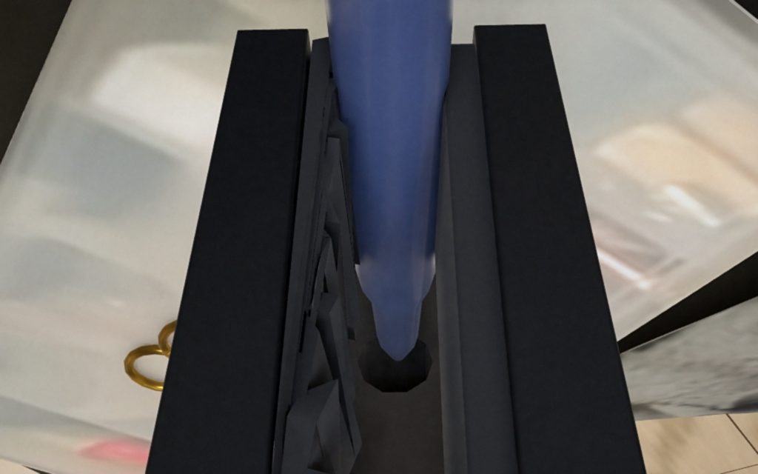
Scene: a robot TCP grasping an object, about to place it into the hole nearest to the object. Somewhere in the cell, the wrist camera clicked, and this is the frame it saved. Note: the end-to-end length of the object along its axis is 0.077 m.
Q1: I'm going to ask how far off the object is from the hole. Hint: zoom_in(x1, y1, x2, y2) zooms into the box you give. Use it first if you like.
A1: zoom_in(200, 100, 530, 430)
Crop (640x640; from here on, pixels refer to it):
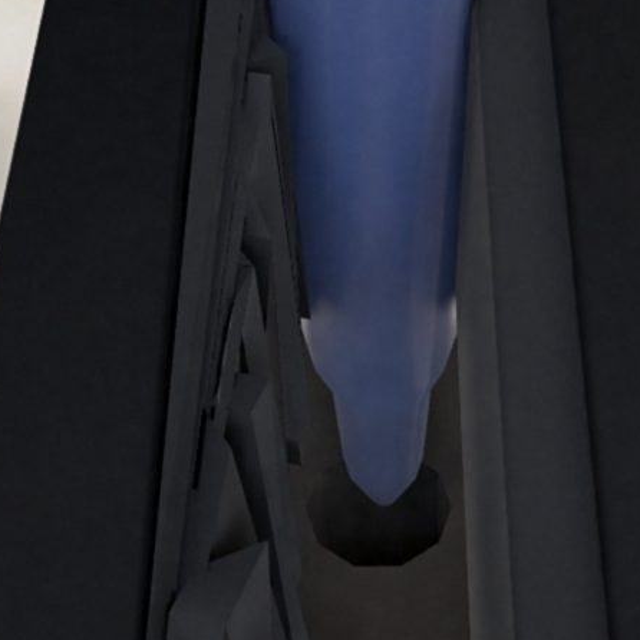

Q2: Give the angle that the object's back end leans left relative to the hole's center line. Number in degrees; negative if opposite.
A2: 0

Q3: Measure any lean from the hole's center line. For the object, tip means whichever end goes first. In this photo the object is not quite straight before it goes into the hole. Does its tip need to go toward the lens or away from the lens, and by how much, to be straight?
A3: Toward the lens, 13°

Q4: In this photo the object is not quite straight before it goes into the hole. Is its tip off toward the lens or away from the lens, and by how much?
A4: Away from the lens, 13°

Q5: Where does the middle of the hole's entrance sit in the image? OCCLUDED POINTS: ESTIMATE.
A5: [378, 506]

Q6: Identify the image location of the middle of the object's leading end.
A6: [384, 494]

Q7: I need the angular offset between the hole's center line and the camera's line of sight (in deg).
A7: 35

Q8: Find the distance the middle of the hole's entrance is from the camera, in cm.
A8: 12.3 cm

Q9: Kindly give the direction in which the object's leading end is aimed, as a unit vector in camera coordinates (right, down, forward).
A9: [0.03, 0.52, 0.86]

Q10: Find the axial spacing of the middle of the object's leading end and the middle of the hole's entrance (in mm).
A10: 1.9

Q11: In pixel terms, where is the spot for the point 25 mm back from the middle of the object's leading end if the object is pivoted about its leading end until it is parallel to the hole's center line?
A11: [375, 280]

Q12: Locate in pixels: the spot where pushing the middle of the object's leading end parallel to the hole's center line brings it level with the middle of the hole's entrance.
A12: [384, 508]
